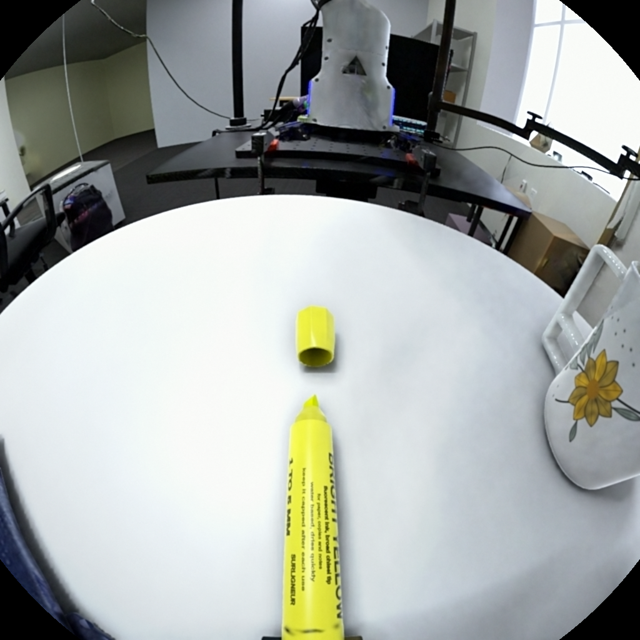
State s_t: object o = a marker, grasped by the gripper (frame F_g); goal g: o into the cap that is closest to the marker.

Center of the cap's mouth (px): [315, 357]
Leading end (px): [311, 396]
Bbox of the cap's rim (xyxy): [298, 347, 331, 366]
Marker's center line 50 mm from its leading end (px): [312, 515]
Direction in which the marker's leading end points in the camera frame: [-0.02, -0.63, 0.78]
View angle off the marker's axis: 54.9 deg
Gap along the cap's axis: 16.8 mm
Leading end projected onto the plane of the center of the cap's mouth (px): [311, 362]
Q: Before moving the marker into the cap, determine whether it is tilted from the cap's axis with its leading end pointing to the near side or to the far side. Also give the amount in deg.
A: Far side, 8.9 deg
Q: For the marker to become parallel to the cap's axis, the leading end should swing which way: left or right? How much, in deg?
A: Left, 0.5 deg
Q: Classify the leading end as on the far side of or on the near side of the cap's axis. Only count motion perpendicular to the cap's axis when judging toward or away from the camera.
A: Far side
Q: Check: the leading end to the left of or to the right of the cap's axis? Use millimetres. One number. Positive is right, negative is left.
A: -1.8
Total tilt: 8.9 deg
